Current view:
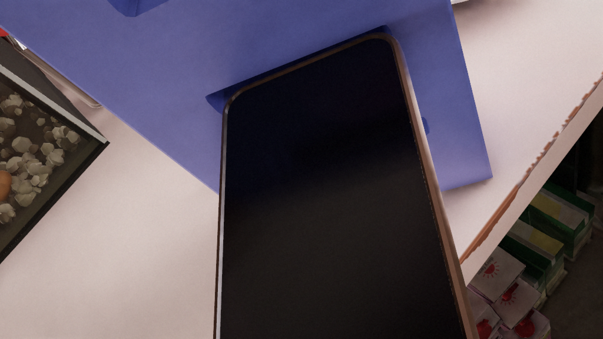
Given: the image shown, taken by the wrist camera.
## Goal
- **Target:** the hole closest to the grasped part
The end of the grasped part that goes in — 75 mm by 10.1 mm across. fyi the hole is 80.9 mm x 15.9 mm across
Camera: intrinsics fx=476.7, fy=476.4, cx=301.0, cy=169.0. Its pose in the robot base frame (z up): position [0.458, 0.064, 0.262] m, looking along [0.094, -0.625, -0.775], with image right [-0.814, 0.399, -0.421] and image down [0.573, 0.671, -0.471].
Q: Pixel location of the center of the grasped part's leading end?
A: (306, 67)

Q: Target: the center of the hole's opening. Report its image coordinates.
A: (297, 75)

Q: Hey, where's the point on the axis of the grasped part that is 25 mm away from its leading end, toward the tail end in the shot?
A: (311, 115)

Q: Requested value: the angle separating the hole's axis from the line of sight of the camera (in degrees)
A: 46

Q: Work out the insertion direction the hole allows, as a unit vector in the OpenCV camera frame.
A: [-0.07, -0.83, 0.55]

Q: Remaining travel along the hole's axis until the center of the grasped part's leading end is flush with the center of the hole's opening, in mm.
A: 1 mm

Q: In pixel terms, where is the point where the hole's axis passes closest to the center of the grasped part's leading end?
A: (297, 76)

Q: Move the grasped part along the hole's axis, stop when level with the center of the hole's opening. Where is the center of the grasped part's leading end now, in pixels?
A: (306, 66)

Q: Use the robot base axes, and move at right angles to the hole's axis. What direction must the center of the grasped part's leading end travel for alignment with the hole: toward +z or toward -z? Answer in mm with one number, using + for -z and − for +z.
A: 2

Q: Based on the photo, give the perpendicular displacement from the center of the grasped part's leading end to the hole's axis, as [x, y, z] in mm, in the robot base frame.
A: [4.7, -1.9, -2.4]

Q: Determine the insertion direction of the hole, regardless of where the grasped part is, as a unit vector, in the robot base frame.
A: [-0.37, -0.93, 0.00]

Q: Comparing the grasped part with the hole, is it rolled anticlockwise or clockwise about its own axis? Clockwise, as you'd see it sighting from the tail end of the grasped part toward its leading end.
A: anticlockwise

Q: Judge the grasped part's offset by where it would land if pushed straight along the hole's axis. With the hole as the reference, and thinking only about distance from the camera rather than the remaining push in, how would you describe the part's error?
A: Closer to the camera than the target

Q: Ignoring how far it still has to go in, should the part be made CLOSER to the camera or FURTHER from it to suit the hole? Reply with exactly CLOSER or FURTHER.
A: FURTHER

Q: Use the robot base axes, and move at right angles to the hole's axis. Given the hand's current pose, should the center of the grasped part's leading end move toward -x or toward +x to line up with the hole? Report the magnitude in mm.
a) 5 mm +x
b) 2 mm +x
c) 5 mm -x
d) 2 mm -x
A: a

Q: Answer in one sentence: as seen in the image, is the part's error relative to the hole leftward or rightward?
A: Its error is rightward.
